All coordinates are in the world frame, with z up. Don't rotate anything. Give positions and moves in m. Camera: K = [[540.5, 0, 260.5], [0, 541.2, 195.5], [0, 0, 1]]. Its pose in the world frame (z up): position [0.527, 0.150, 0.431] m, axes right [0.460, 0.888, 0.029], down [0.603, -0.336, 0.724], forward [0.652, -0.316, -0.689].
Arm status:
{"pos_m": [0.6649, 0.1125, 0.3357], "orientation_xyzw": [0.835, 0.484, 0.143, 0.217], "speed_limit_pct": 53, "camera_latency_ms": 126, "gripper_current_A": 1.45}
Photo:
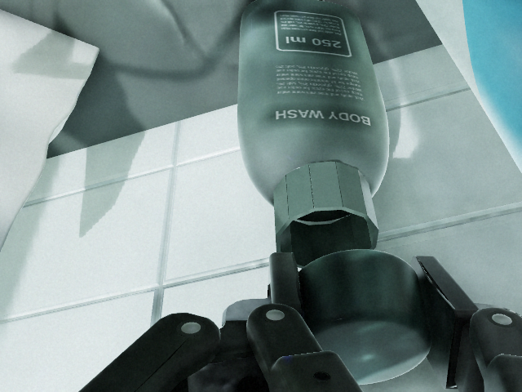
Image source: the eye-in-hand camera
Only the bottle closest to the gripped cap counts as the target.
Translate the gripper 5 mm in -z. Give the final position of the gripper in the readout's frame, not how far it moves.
[0.6649, 0.1125, 0.3307]

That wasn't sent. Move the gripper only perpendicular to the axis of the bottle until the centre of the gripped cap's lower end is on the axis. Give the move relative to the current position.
[-0.0044, -0.0048, 0.0000]
